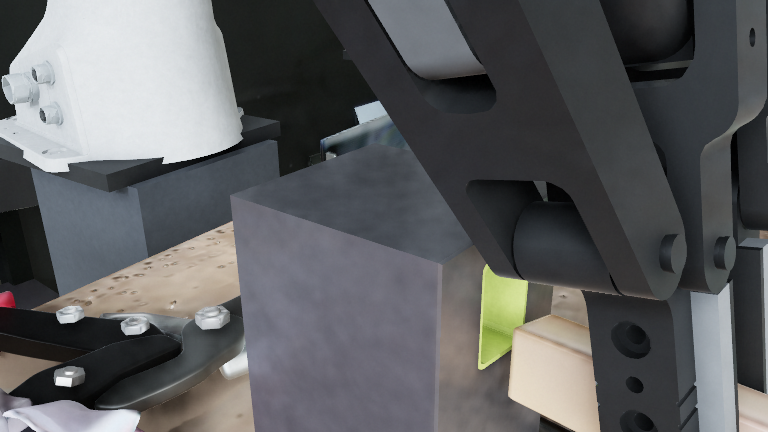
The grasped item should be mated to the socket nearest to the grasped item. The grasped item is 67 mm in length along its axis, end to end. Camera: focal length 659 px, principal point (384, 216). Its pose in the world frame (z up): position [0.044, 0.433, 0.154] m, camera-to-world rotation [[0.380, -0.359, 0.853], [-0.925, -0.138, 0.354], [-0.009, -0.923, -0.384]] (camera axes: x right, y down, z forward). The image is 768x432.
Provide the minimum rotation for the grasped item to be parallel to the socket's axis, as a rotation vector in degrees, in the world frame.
[1, 0, 6]
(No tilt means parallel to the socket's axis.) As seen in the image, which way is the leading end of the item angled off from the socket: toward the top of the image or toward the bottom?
top
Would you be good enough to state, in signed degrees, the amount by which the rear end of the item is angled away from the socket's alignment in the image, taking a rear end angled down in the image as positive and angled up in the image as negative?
+3°
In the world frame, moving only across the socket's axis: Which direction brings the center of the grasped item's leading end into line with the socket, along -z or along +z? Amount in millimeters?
+z, 10.6 mm
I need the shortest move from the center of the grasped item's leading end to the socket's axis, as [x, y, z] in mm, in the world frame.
[-0.5, 0.2, 10.6]
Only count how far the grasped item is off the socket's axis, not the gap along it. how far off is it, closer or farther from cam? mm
farther, 6.5 mm
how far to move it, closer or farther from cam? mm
closer, 6.5 mm
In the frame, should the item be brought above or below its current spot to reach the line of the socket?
Above
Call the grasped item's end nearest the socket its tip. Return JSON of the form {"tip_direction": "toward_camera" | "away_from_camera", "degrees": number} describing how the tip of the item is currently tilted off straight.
{"tip_direction": "away_from_camera", "degrees": 5}
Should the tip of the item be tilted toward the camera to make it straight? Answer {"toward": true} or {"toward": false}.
{"toward": true}
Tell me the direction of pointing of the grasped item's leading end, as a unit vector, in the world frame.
[0.37, 0.93, -0.01]
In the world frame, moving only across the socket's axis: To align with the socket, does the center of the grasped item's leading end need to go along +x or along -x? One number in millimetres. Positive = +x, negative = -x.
-0.5
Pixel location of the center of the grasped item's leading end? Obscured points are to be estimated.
(525, 354)
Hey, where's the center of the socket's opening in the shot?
(505, 306)
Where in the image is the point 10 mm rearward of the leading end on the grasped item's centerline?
(565, 372)
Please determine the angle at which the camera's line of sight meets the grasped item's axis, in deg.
65 degrees
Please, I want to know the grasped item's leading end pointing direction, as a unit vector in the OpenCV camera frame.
[-0.72, -0.25, 0.65]
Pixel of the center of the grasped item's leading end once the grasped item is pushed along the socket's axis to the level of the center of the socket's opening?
(503, 345)
